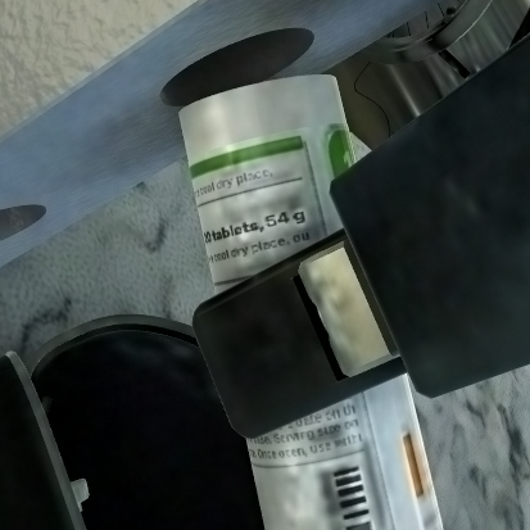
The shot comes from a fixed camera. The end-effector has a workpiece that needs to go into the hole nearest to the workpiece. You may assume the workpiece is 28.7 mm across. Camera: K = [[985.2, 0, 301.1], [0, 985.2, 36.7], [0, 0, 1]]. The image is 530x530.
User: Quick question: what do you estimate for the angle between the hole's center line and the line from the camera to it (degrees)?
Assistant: 74°
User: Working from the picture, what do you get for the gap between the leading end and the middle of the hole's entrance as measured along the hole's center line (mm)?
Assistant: 5.9 mm
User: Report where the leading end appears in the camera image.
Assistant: (257, 96)
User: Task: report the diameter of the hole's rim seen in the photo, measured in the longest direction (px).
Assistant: 167 px
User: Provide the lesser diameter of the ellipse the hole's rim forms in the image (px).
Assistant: 47 px
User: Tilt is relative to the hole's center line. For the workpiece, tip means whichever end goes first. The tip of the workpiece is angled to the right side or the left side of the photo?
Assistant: It is angled to the right side.
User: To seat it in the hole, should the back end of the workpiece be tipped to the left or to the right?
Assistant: right
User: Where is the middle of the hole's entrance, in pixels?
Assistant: (238, 68)
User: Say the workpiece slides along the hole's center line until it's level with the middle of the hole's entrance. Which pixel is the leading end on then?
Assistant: (245, 67)
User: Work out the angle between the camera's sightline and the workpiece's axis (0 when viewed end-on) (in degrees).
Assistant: 81°
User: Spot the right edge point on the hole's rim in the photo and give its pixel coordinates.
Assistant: (314, 36)
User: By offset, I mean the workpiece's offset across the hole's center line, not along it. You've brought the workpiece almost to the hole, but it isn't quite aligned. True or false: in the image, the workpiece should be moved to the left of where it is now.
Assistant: True
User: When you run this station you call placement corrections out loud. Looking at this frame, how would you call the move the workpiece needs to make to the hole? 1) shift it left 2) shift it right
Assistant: 1
